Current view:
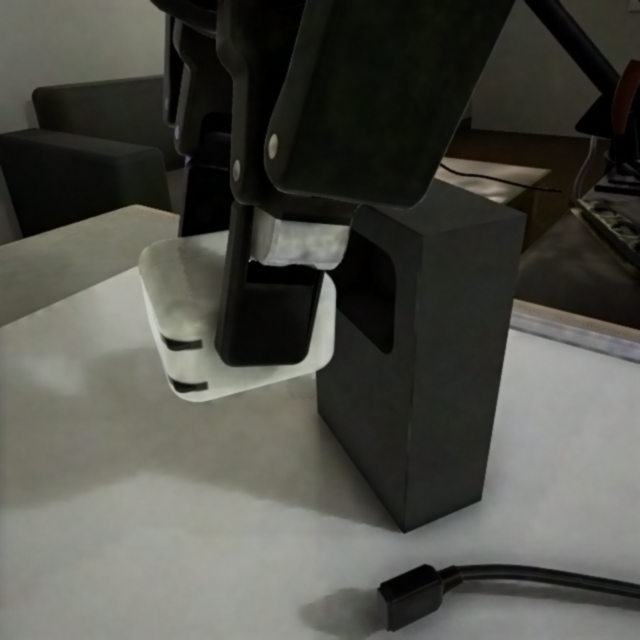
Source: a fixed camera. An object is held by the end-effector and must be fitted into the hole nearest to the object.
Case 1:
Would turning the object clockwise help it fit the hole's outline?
No.
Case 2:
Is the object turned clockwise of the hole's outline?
Yes.
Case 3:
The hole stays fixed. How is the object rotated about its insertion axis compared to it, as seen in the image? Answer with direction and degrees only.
clockwise 5 degrees
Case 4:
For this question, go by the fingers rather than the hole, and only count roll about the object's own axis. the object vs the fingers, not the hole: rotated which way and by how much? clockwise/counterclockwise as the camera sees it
clockwise, 7°
